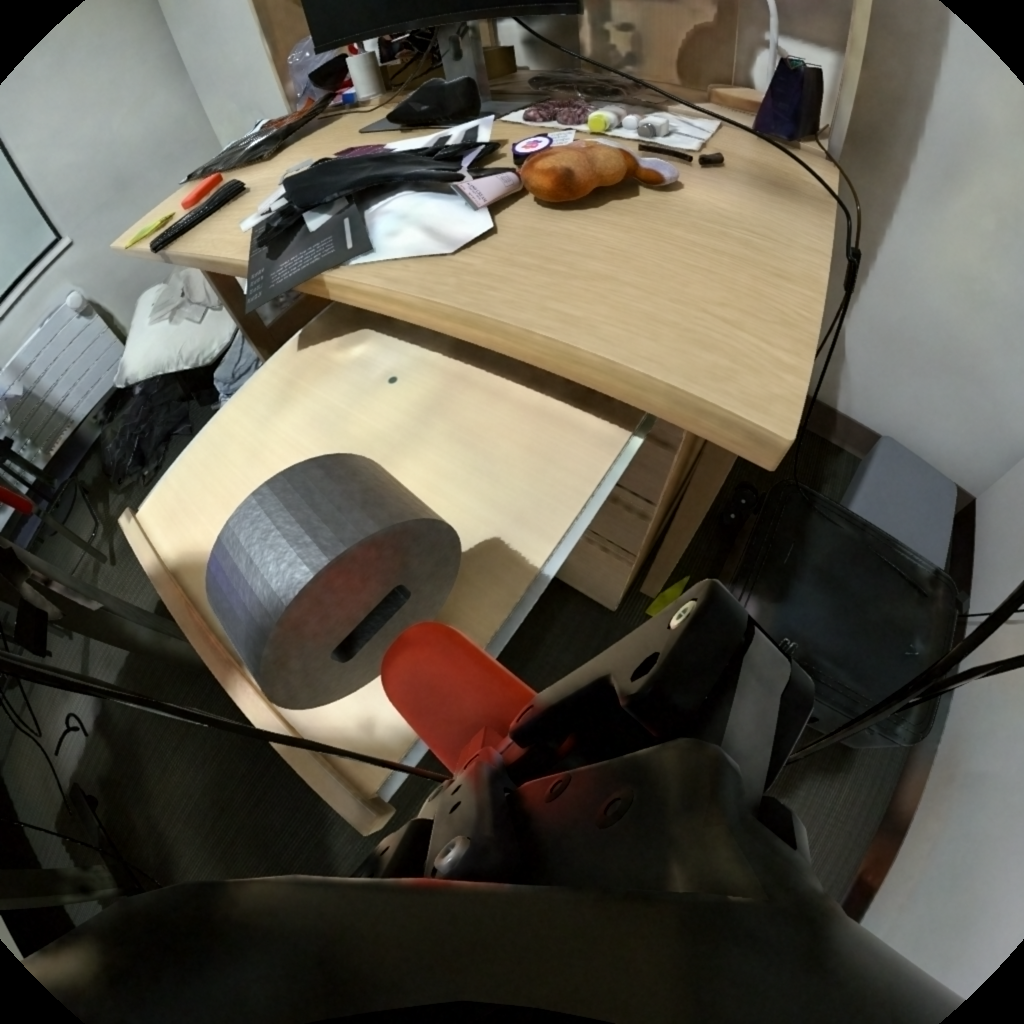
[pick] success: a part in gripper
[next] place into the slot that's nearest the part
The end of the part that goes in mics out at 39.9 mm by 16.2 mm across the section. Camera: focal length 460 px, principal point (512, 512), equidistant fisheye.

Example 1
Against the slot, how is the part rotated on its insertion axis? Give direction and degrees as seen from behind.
Anticlockwise 8°
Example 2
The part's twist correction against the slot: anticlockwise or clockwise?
The twist correction is clockwise.
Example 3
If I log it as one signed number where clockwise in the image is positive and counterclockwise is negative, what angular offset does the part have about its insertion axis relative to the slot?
-8°
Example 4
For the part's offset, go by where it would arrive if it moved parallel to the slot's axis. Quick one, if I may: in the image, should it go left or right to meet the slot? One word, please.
left
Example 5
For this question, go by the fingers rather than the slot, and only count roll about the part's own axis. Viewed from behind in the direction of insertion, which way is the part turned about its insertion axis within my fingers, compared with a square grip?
Anticlockwise
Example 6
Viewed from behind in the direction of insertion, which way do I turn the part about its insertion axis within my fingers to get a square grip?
Clockwise
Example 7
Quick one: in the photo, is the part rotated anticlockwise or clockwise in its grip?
It's rotated anticlockwise in its grip.
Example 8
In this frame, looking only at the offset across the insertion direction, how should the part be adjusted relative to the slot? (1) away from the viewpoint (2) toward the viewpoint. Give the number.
2
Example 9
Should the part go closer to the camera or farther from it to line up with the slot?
Closer
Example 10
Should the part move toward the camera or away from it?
toward
